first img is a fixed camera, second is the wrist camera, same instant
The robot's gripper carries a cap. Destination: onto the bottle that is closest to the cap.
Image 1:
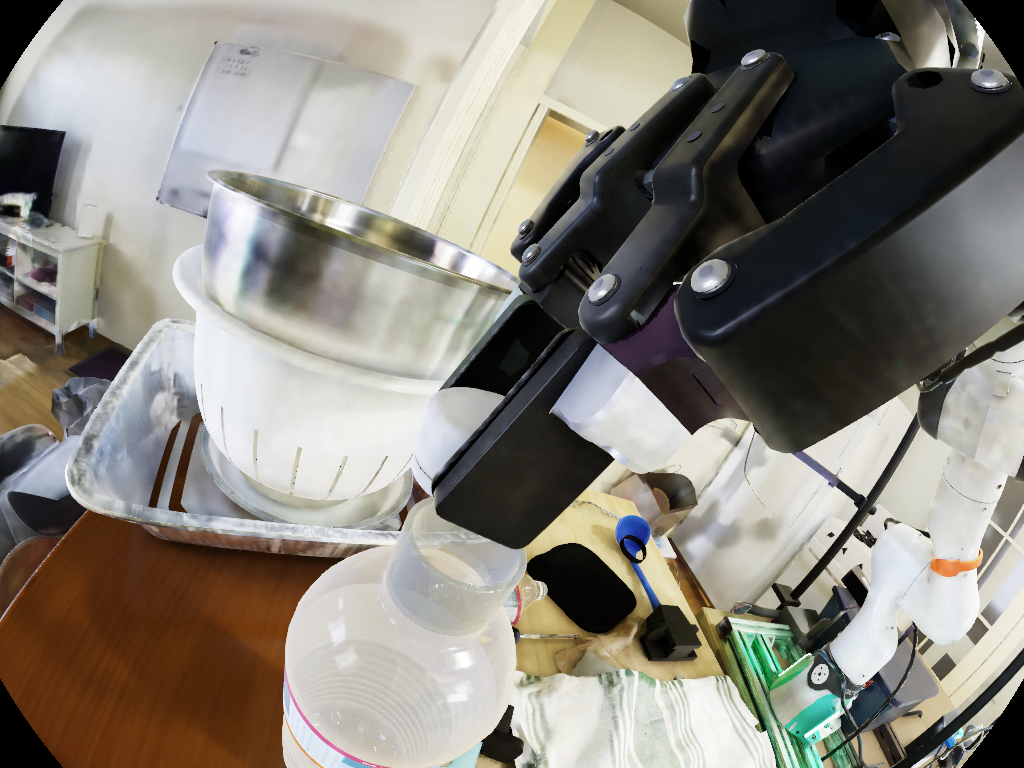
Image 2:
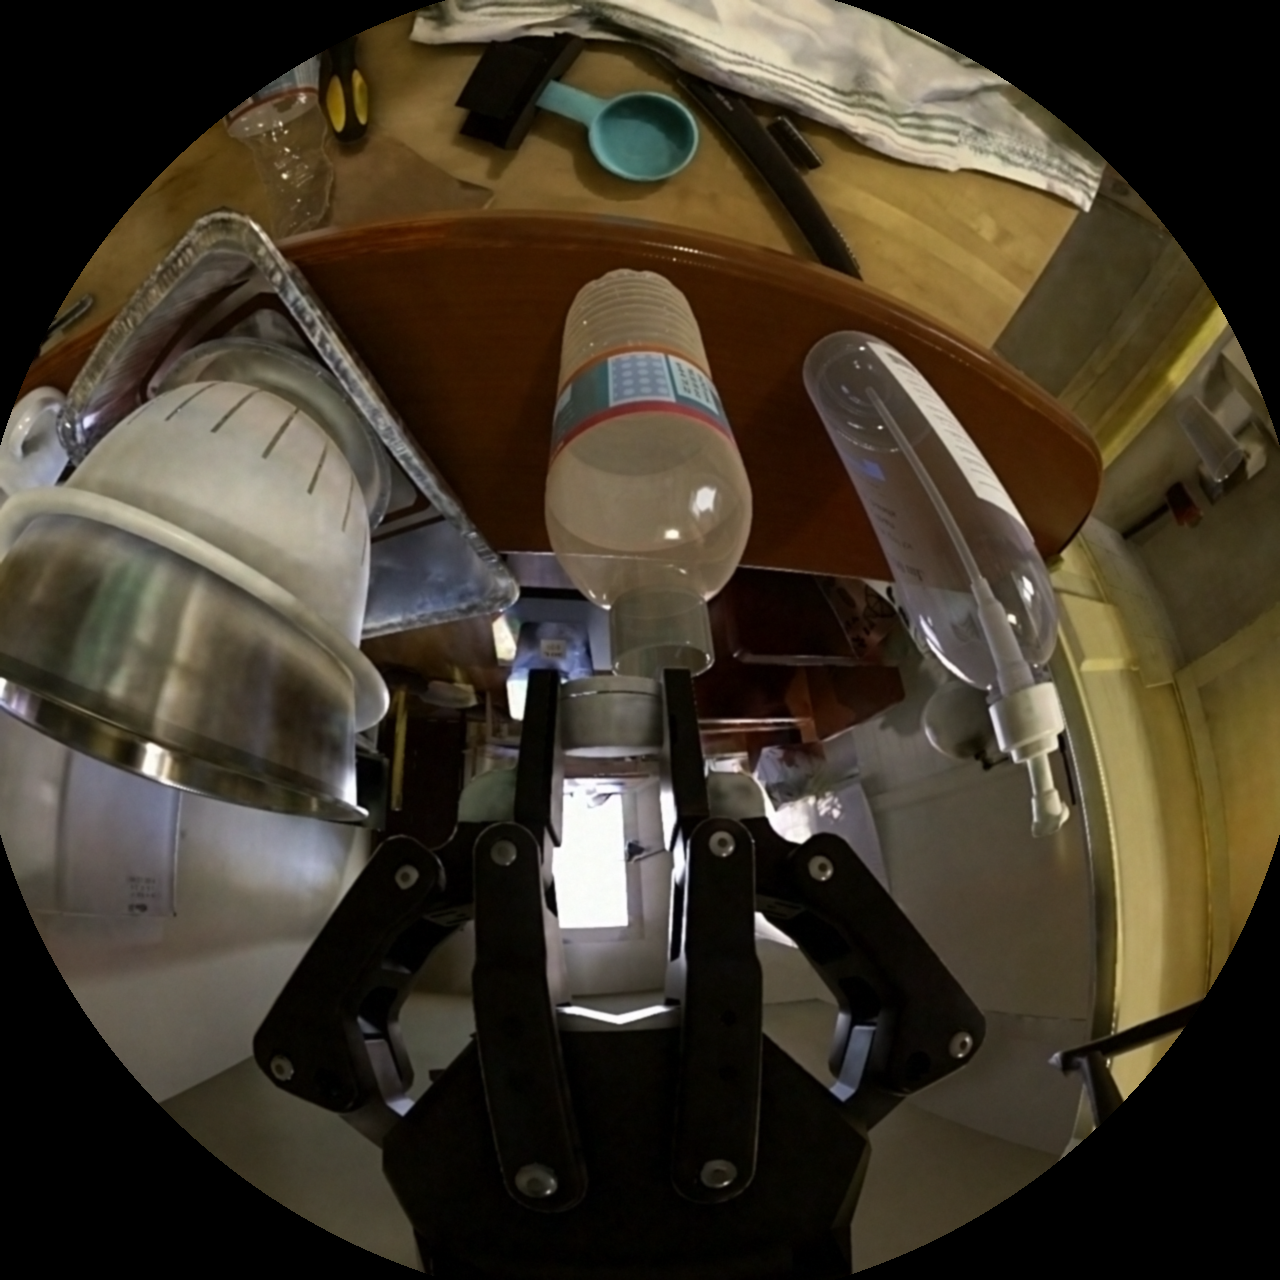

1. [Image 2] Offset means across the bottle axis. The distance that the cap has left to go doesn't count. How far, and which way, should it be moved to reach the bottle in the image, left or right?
13.4 mm right

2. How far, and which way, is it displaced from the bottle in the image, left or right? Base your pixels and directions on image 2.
13.4 mm left

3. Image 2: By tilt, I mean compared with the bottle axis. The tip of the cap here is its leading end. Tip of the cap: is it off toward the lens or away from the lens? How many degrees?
Toward the lens, 6.2°

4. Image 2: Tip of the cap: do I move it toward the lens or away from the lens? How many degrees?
Away from the lens, 6.2°

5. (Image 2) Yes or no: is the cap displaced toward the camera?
Yes

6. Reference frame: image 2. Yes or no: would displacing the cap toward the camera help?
No
